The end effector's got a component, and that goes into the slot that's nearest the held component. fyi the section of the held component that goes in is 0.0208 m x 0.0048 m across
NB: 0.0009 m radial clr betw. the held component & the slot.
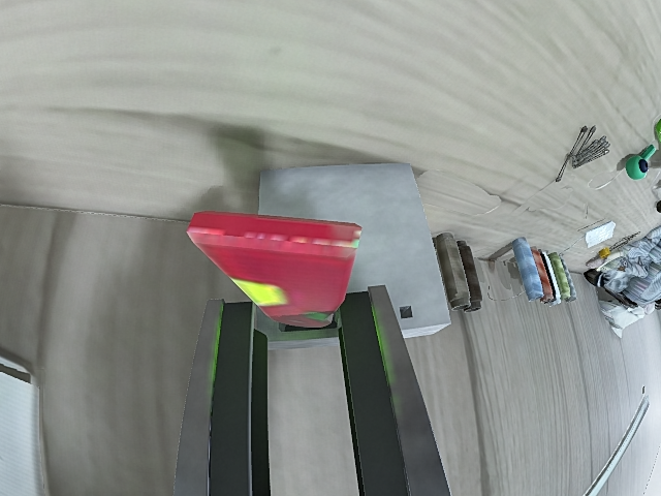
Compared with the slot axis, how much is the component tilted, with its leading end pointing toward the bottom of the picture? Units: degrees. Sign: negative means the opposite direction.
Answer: -3
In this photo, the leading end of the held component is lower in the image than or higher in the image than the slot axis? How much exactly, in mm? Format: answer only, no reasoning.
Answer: 0.5 mm lower
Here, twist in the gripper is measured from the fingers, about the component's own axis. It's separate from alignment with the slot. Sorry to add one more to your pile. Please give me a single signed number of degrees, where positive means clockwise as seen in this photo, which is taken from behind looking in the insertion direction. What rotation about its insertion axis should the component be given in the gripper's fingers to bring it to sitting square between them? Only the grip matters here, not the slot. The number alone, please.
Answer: -11
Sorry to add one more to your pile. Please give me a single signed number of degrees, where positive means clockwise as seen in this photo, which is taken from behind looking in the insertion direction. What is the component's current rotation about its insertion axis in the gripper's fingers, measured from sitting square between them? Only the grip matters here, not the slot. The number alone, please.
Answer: 11
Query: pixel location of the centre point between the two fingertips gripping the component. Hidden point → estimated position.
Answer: [299, 323]
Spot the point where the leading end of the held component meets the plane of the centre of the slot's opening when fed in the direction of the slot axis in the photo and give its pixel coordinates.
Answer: [303, 322]
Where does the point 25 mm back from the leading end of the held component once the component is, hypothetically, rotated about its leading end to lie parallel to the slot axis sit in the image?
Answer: [296, 300]
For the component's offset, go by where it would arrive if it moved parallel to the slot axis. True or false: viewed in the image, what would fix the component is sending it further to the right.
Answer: True
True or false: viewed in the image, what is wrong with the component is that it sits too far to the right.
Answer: False
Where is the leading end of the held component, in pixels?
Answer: [302, 320]
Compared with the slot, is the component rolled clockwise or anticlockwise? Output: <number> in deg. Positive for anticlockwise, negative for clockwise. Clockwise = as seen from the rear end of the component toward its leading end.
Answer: -10
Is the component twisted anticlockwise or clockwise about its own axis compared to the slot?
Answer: clockwise
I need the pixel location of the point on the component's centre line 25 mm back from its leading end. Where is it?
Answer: [296, 305]
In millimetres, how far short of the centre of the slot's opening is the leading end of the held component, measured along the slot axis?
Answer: Can't tell exactly from nearly end-on: about 0 to 9 mm. A look from the side would settle it.
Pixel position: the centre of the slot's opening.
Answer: [308, 321]
